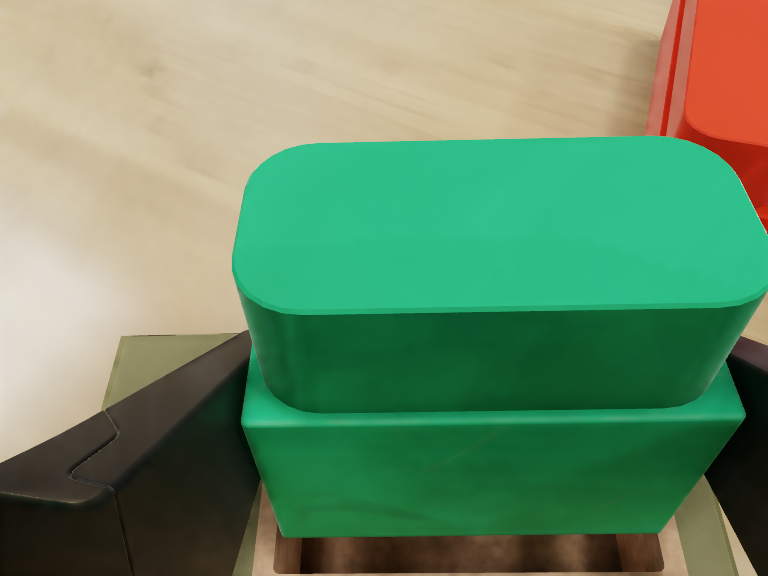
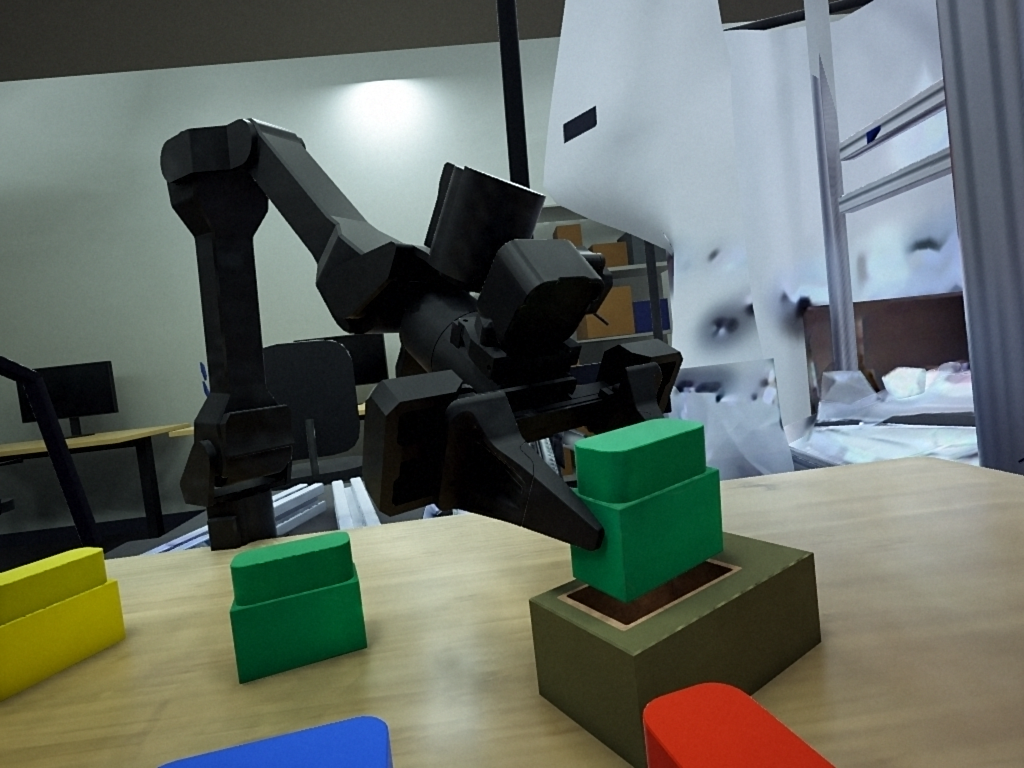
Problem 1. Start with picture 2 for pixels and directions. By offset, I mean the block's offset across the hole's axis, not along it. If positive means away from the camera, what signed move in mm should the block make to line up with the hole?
+0.8 mm
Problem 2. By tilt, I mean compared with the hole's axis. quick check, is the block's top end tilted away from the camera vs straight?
no
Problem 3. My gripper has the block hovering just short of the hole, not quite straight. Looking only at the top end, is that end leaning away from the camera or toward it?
Toward the camera.
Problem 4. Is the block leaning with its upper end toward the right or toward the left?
Its upper end is leaning toward the right.
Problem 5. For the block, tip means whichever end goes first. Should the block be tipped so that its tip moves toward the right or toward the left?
Its tip should move toward the right.
